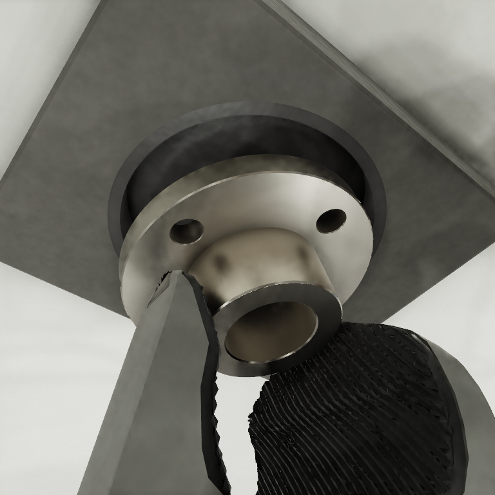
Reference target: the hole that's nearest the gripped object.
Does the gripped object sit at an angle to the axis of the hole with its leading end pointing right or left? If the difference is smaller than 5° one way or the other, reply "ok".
left
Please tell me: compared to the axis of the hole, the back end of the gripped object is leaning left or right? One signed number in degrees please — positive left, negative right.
-12
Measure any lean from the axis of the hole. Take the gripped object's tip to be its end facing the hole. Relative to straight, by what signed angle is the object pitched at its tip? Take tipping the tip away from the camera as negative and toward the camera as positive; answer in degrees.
+4°
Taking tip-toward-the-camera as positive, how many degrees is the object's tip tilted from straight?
4 degrees
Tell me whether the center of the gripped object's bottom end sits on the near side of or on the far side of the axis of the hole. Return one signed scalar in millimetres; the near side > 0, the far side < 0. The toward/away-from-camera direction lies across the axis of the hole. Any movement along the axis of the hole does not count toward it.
0.4
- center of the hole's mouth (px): (248, 231)
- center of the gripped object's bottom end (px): (245, 259)
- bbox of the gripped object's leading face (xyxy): [119, 153, 362, 337]
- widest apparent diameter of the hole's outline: 255 px
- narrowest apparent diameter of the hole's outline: 200 px
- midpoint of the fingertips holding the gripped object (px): (263, 299)
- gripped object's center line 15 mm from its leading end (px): (263, 308)
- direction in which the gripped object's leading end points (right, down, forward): [-0.24, -0.67, 0.70]
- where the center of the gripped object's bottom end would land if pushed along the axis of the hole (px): (244, 230)
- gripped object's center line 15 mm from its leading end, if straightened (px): (248, 308)
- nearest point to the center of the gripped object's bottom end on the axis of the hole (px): (249, 260)
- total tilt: 12°
